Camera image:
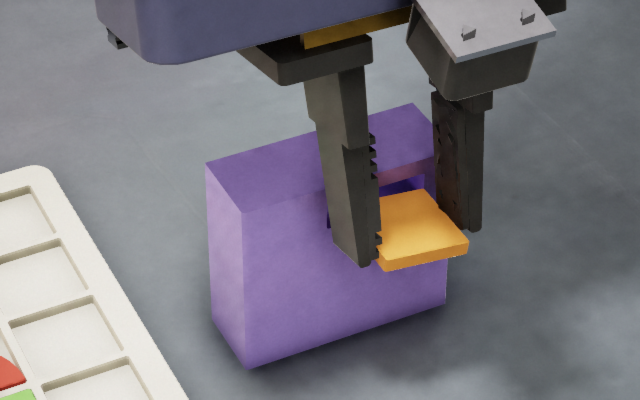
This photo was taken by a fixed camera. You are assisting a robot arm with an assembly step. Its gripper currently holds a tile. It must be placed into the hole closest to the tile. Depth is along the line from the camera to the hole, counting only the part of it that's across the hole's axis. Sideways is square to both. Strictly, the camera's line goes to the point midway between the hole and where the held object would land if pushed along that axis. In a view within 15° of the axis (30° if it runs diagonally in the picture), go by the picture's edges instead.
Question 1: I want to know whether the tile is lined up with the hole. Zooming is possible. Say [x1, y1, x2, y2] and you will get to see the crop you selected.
[280, 130, 450, 300]
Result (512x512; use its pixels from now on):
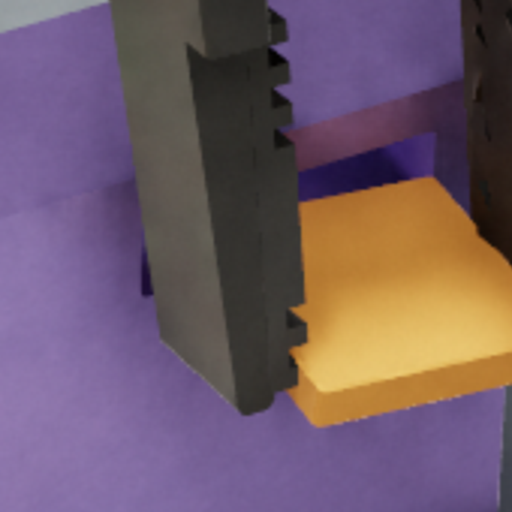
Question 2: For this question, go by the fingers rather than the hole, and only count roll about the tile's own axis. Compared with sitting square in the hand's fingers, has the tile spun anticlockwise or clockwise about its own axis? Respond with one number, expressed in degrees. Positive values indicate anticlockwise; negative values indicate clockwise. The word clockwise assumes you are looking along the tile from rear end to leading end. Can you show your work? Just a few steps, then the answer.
Across its leading end, its midline runs from (185, 243) to (430, 192)
Square in the fingers, that would run from (183, 255) to (431, 181)
So it's rolled about 6° clockwise
So: -6
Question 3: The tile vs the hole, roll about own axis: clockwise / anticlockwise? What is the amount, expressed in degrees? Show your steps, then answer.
Across its leading end, its midline runs from (185, 243) to (430, 192)
Matched to the hole, that would run from (183, 256) to (431, 179)
So it's rolled about 7° clockwise
So: 7° clockwise
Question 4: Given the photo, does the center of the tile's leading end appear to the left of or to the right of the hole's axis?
Right
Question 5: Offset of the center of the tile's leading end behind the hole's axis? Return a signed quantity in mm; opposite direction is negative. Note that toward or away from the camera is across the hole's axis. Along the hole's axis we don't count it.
-1.3
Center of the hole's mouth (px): (289, 214)
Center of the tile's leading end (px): (308, 217)
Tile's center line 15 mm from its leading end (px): (385, 310)
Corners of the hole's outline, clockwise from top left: (141, 220), (435, 130), (432, 207), (140, 298)
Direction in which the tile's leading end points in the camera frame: [-0.45, -0.57, 0.69]
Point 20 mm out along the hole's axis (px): (390, 336)
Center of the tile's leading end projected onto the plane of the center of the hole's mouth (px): (292, 198)
